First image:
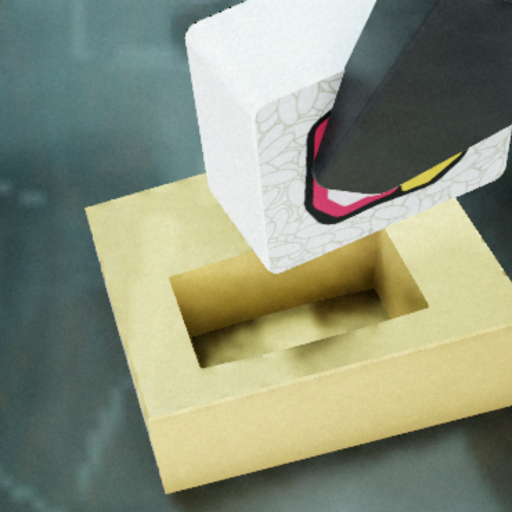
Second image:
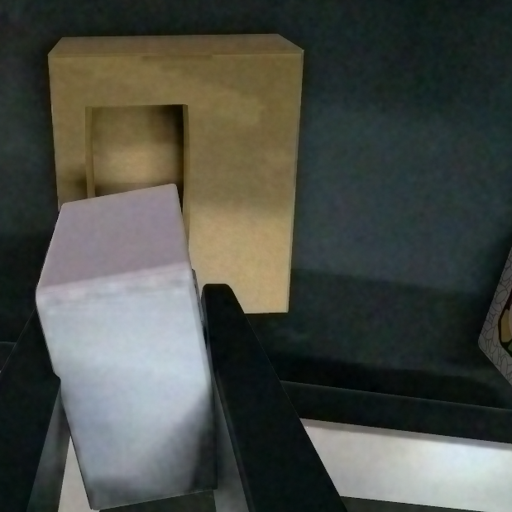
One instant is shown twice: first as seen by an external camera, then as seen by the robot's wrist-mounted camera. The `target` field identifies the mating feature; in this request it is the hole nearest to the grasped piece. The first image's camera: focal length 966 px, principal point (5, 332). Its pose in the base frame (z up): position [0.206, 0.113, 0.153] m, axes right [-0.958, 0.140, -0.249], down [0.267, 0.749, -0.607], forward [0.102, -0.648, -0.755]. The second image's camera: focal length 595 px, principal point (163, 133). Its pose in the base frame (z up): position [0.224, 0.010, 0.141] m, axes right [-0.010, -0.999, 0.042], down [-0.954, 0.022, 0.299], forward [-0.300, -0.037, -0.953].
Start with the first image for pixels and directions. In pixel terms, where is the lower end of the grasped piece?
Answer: (349, 185)

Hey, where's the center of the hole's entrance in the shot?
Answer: (292, 291)

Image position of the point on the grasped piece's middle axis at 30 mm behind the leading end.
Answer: (348, 13)

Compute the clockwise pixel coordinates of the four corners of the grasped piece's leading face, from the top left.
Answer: (208, 193), (422, 101), (504, 177), (269, 278)

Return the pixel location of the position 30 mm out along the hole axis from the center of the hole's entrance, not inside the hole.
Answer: (286, 157)

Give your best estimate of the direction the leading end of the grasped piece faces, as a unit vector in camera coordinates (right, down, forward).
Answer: [0.27, 0.60, 0.75]

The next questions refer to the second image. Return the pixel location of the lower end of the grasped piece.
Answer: (137, 280)

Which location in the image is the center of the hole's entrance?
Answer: (138, 189)

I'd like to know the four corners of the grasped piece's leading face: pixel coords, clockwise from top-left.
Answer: (62, 200), (175, 179), (206, 354), (103, 372)

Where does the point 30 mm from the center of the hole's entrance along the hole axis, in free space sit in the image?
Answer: (139, 261)

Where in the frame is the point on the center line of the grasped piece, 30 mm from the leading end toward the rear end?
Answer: (138, 396)

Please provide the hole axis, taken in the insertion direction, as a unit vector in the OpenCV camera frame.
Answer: [-0.04, -0.30, 0.95]

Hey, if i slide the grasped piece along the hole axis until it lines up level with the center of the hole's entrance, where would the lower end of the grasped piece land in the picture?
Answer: (137, 228)

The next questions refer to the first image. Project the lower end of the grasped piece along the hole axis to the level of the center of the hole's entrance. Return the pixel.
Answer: (347, 278)

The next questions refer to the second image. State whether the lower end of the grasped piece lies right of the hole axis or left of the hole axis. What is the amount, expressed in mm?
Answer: left, 0.2 mm

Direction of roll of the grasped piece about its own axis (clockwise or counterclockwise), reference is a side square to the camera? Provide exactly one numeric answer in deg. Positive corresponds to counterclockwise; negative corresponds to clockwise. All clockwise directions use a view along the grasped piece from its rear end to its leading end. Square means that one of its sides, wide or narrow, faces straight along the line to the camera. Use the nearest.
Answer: 10

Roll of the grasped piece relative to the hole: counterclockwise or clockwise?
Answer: counterclockwise

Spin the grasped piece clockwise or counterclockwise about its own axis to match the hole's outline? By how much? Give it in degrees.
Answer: clockwise, 9°

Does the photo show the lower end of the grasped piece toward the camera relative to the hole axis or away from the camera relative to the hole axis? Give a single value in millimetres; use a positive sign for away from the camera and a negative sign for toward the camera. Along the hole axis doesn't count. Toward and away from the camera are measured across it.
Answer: 9.0

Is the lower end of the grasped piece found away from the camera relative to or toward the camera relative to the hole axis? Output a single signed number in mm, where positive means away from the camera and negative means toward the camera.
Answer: 9.0

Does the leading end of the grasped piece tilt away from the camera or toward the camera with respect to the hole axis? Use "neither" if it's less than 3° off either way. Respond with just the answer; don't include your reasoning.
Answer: neither

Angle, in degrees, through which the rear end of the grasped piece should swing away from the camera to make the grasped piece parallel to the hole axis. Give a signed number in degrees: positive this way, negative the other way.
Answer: 1
